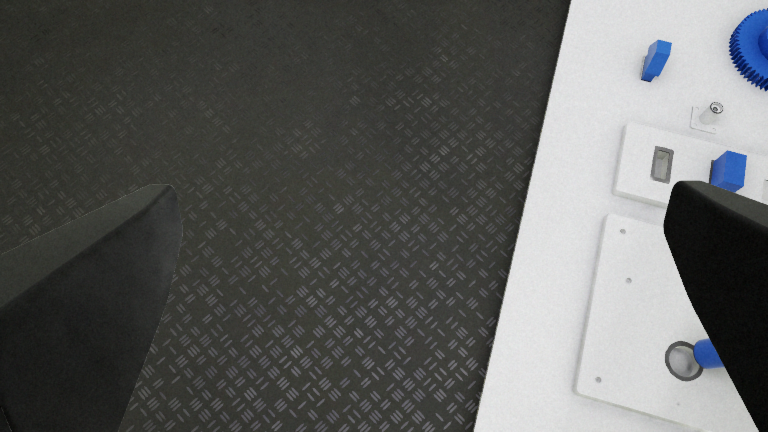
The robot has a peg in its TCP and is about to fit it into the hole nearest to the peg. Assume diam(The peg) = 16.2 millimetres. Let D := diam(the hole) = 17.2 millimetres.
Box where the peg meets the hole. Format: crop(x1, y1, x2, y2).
crop(640, 310, 740, 410)
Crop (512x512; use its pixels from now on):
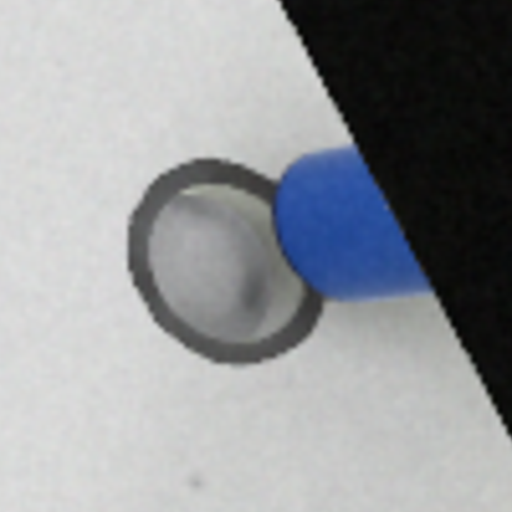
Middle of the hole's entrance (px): (228, 262)
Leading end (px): (336, 226)
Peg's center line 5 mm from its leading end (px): (368, 221)
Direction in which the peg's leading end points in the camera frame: [-0.21, 0.30, 0.93]
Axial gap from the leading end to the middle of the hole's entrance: 9.1 mm
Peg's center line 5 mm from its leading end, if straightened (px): (359, 219)
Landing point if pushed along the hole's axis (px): (295, 238)
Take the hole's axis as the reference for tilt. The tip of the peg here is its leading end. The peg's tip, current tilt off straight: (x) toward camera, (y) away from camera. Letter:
x
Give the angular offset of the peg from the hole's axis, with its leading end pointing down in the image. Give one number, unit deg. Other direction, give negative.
-5
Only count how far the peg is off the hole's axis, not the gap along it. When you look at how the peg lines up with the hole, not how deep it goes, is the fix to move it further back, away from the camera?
No
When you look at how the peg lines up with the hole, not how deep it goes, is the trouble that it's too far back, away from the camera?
Yes
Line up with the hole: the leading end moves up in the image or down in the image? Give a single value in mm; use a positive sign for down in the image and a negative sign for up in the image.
0.5
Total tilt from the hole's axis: 12°
